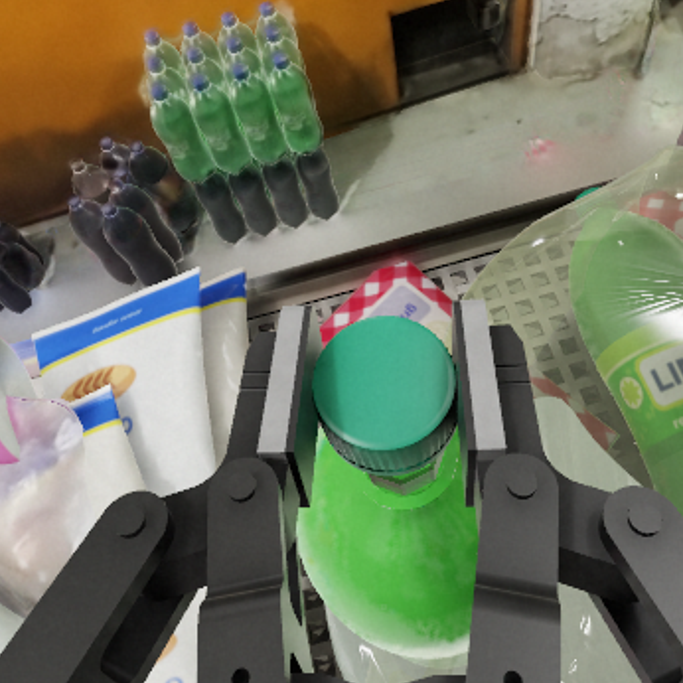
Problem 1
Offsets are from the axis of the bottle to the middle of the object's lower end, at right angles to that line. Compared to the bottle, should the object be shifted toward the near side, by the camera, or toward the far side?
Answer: Toward the far side, 7.0 mm.

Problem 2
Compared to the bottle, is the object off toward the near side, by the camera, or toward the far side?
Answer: Toward the near side, 7.0 mm.
